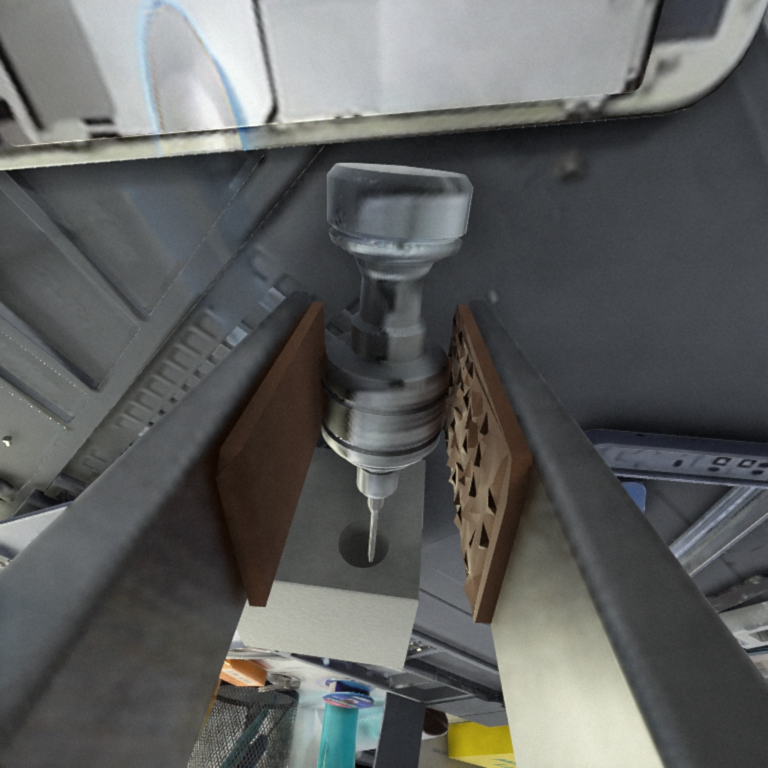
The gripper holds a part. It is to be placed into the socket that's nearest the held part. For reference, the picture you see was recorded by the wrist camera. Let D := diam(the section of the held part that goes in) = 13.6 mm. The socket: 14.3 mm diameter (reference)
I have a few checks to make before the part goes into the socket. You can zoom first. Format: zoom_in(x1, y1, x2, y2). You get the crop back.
zoom_in(180, 330, 500, 650)
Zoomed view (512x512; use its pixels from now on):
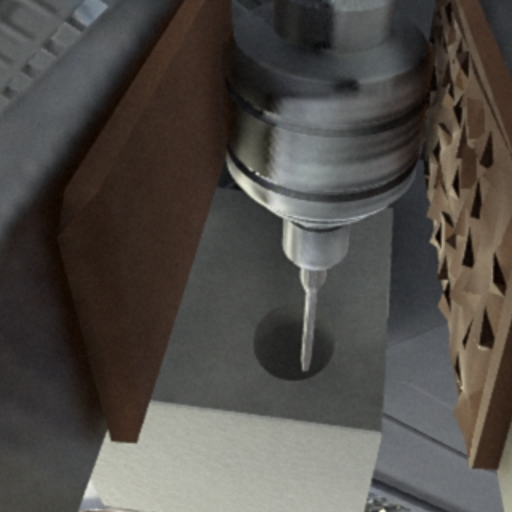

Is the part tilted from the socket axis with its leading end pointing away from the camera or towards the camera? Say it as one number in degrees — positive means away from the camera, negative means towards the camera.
-11.7

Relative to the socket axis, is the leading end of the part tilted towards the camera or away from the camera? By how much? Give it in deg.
Towards, 11.7°

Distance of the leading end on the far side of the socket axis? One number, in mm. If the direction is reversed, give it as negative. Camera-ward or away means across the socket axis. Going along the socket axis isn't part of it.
-6.8

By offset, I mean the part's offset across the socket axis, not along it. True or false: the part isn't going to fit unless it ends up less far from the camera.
False

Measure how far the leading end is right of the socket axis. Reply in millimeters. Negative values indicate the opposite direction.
+2.0

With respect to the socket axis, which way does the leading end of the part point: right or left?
Left

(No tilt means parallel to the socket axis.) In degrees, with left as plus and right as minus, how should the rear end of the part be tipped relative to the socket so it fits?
+1.8°
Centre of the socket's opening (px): (294, 340)
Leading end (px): (305, 369)
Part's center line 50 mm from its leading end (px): (326, 113)
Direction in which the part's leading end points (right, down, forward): [-0.07, 0.86, 0.50]
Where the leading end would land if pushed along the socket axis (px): (304, 378)
